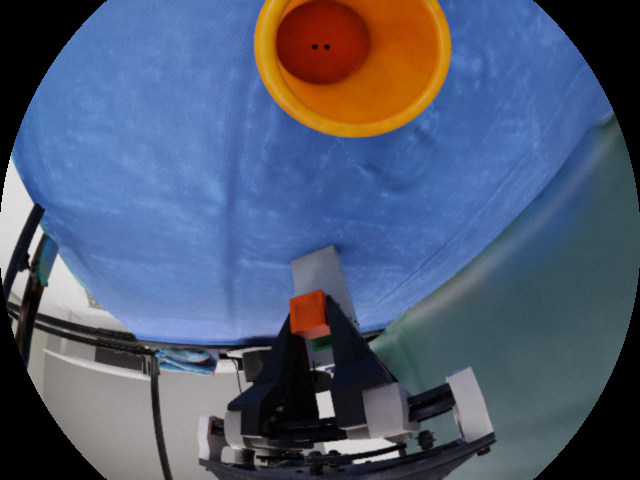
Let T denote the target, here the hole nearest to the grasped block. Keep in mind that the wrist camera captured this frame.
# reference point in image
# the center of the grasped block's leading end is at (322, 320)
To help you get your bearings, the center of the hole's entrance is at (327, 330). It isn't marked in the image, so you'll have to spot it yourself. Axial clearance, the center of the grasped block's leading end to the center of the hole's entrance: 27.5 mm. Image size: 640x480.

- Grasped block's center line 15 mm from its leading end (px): (312, 315)
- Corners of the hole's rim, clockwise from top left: (310, 320), (338, 311), (345, 340), (316, 348)
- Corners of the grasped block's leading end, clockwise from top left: (305, 309), (335, 300), (340, 332), (308, 339)
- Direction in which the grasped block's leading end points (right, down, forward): [0.44, 0.54, 0.72]
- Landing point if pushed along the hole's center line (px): (333, 326)
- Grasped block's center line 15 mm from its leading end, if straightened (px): (314, 316)
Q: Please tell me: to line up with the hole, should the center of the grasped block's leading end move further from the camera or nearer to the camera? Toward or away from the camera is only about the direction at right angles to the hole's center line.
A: Further
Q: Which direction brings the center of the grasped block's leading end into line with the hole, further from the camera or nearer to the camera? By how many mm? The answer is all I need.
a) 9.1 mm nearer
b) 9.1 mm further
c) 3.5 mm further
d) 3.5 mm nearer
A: c
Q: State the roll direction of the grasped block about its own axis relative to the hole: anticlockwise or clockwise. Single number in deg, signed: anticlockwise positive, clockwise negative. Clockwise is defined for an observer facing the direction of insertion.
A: -2.8
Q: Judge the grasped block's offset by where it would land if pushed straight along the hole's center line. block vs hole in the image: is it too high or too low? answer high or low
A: high
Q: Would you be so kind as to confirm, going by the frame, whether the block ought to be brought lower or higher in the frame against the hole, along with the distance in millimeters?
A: Lower, 5.3 mm
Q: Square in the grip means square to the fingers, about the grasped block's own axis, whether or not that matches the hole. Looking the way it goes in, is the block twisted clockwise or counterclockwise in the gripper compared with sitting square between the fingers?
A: It's twisted clockwise in the gripper.
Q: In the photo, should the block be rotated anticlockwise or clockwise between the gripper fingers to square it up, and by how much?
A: It should be rotated 4.5° anticlockwise between the fingers.
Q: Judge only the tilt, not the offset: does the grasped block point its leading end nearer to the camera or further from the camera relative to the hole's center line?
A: Nearer
